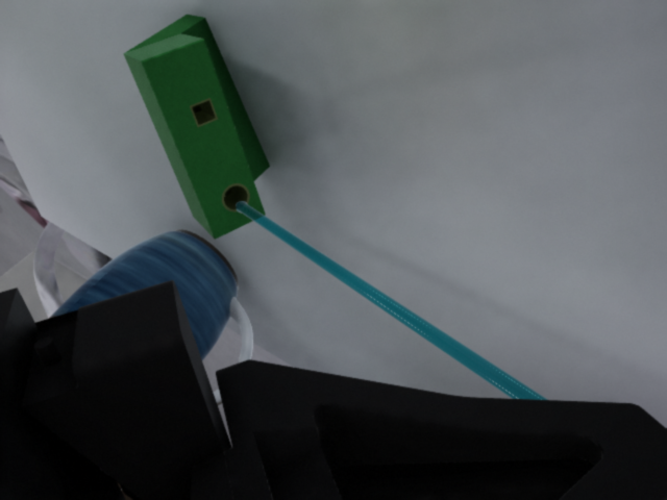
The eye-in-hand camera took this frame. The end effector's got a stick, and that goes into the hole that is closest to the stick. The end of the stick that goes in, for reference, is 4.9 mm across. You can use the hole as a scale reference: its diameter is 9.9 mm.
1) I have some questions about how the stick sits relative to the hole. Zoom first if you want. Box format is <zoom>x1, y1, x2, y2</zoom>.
<zoom>180, 170, 290, 280</zoom>
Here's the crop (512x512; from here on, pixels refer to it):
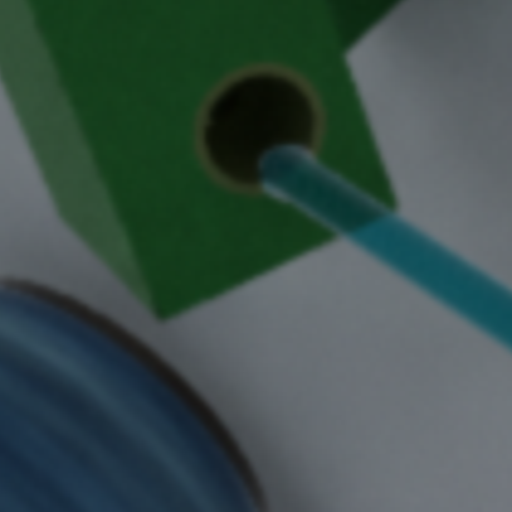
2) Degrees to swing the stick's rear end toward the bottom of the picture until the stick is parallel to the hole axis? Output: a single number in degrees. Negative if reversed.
1
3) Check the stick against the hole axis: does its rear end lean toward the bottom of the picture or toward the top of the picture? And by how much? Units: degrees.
1° up
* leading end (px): (276, 164)
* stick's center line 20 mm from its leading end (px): (378, 231)
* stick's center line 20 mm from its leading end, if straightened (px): (366, 237)
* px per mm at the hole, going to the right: 11.2
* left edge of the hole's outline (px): (204, 139)
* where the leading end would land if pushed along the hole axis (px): (273, 161)
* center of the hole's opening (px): (260, 129)
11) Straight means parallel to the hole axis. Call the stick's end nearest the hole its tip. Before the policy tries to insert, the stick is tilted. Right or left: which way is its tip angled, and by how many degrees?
Left, 3 degrees
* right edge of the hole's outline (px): (314, 120)
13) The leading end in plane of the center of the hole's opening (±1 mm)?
yes
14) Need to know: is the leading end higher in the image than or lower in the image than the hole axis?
lower
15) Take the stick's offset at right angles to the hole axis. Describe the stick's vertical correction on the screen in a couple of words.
Move it up
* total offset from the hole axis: 3.2 mm
